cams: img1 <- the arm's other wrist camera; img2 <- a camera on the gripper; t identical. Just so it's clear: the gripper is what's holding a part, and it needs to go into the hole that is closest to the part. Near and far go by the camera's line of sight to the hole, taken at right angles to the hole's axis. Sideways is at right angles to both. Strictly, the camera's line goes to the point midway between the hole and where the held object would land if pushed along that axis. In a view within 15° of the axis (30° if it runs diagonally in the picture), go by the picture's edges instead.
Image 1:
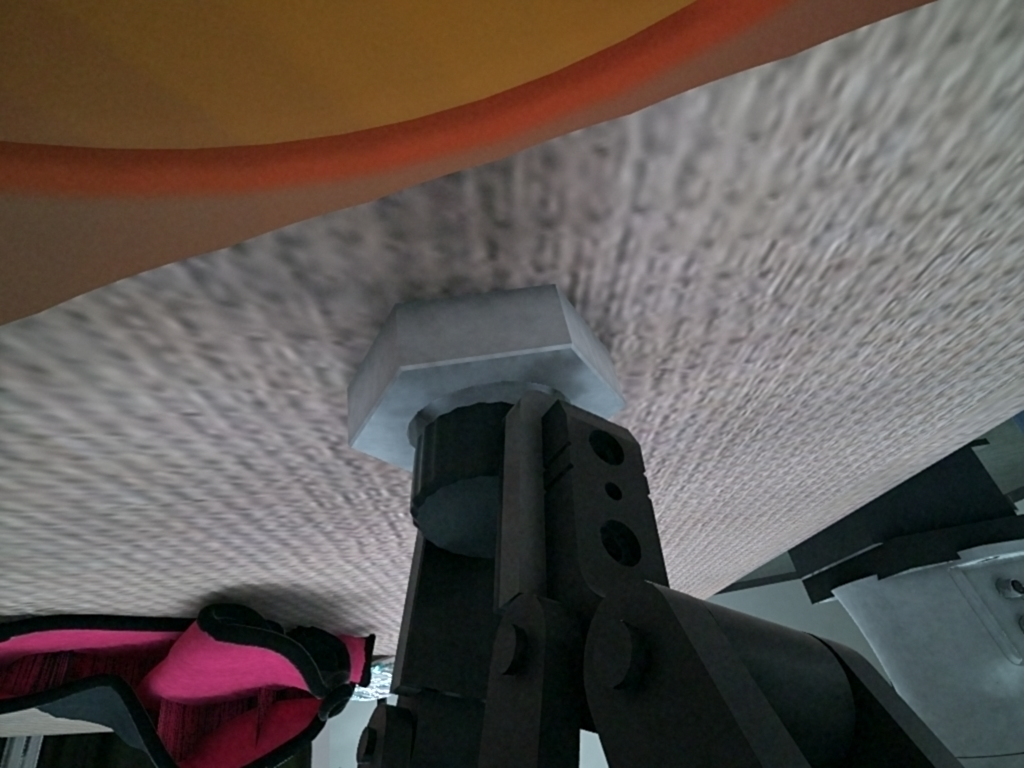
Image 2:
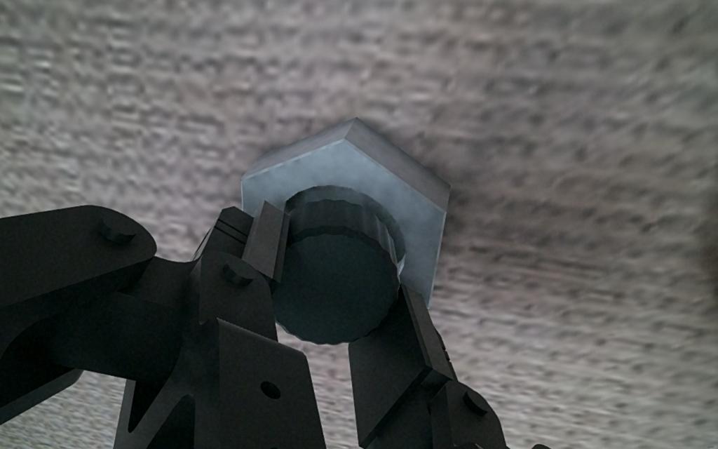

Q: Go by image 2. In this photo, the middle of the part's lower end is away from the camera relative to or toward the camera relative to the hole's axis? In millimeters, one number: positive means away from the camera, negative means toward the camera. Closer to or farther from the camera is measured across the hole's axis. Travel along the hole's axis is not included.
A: -0.4
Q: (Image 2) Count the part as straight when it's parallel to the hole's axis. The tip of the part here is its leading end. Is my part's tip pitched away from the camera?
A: Yes.
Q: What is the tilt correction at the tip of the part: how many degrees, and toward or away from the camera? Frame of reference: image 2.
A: 11° toward the camera
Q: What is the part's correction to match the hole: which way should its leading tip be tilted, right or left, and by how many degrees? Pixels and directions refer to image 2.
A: Right, 11 degrees
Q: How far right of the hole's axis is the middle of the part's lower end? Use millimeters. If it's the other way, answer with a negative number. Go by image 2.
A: -0.3
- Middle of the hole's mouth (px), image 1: [491, 426]
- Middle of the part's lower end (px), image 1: [493, 454]
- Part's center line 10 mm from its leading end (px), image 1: [494, 496]
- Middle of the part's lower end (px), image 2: [330, 258]
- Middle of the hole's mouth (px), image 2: [337, 246]
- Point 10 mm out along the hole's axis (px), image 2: [327, 269]
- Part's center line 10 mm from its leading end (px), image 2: [330, 279]
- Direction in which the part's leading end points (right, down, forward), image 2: [-0.04, -0.42, 0.91]
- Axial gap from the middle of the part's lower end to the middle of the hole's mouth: 6.3 mm
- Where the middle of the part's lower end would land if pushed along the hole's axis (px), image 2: [337, 244]
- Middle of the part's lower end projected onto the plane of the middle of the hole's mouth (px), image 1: [488, 427]
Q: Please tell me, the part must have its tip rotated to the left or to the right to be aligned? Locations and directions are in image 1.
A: To the left.
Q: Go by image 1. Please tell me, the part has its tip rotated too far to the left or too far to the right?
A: Too far to the right.
